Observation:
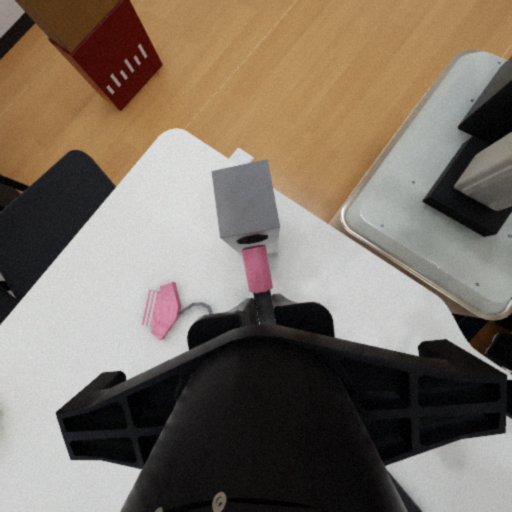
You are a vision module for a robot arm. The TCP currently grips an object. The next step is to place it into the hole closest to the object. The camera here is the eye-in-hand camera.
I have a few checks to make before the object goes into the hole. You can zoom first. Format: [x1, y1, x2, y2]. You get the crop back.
[170, 180, 330, 340]
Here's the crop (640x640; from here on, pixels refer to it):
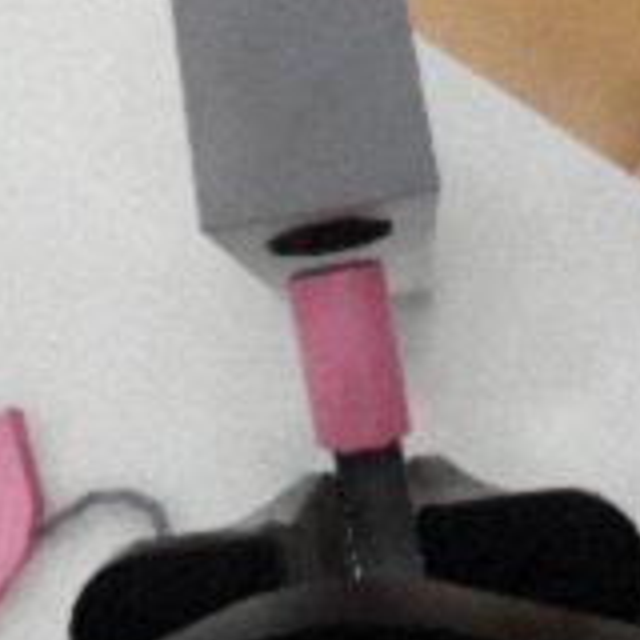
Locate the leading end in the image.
(334, 266)
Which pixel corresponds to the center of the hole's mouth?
(329, 238)
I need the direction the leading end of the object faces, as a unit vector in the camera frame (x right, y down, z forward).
[-0.18, -0.98, -0.12]
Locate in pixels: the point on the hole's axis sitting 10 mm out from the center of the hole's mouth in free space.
(337, 289)
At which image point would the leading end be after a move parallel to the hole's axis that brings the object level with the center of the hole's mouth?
(330, 244)
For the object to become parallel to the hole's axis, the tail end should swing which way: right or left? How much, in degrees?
1.4 degrees left
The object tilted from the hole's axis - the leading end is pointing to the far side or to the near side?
Near side
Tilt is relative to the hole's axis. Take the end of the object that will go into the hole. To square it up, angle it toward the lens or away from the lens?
Away from the lens
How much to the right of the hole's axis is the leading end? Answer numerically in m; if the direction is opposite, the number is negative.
0.0001
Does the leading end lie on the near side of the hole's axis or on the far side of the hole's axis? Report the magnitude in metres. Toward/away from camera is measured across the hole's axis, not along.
Unclear from this view: probably between 0.0050 m to the near side and 0.0080 m to the far side. A closer look or another angle would help.
